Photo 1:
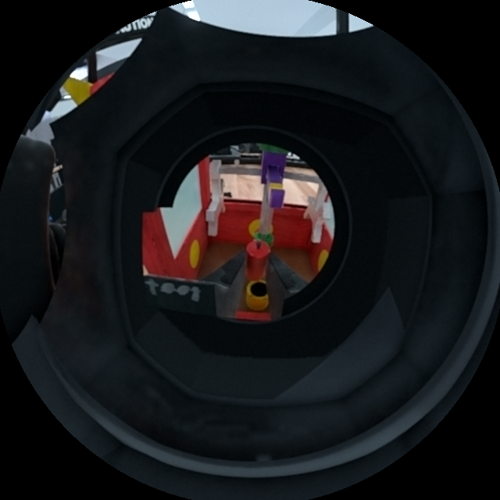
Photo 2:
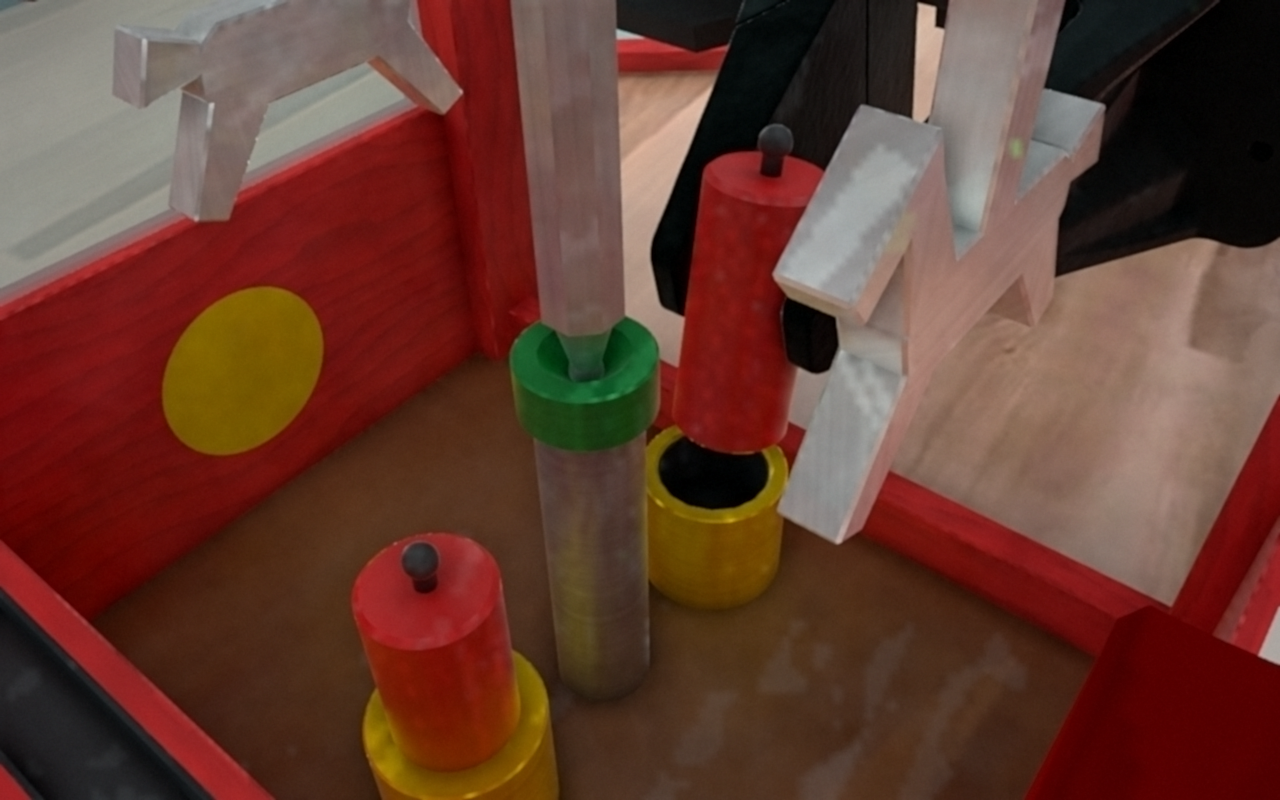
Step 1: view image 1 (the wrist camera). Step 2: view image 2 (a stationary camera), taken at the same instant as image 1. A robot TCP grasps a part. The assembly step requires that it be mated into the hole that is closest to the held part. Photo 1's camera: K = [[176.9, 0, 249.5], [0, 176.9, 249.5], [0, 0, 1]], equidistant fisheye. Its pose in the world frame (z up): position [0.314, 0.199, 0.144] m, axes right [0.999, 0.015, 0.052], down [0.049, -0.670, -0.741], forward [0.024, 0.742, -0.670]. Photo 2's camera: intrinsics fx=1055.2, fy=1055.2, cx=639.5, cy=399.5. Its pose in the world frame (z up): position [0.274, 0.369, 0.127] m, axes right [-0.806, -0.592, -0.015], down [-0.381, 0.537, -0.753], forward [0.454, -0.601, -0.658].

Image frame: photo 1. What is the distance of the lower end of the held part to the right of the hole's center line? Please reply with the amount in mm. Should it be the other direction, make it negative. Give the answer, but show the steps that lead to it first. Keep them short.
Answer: Leading end at [254, 273], hole at [259, 289]
Gap along the axis ≈ 13.8 mm
Pushed straight in, it lands at [253, 284]
Its miss has a component of 6.3 px to the left
Scale that way ≈ 1.22 px/mm
Offset = 6.3 / 1.22 = 5.2 mm
So: -5.2

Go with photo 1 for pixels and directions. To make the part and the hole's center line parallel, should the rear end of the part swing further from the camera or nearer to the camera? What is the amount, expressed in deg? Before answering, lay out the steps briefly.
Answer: If it were straight, the part would be seen about 40° from end-on
It's seen about 30° from end-on
Its rear end leans 40 - 30 = 10° nearer to the camera, so its leading end points further from the camera
So: further, 10°

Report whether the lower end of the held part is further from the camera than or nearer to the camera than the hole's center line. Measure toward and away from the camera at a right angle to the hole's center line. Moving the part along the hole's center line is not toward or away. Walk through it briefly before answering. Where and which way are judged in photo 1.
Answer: Photo 1: leading end at [254, 273], hole at [259, 289]
Photo 2: leading end at [728, 423], hole at [713, 466]
Let g be the gap along the axis, d the offset away from photo 1's camera, and s the offset to the right in photo 1
s ≈ -5.1 mm
In photo 1 it looks 11.1 mm out along the axis: 0.58 g + 0.81 d + 0.02 s = 11.1
In photo 2 it looks 5.4 mm out along the axis: 0.71 g - 0.55 d + 0.44 s = 5.4
Solving: g = 13.8 mm, d = 3.9 mm
So: further
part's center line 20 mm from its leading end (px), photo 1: [256, 258]
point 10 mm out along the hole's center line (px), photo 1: [260, 281]
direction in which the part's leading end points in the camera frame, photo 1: [-0.04, 0.61, 0.79]
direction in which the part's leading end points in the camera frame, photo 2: [-0.09, 0.83, 0.55]
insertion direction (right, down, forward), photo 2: [0.01, 0.75, 0.66]
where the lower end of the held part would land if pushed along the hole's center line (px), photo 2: [724, 501]

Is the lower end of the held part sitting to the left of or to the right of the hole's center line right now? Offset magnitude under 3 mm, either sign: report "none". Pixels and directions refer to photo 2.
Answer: none

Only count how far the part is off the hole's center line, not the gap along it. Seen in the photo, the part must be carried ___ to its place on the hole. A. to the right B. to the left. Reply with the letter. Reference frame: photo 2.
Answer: B
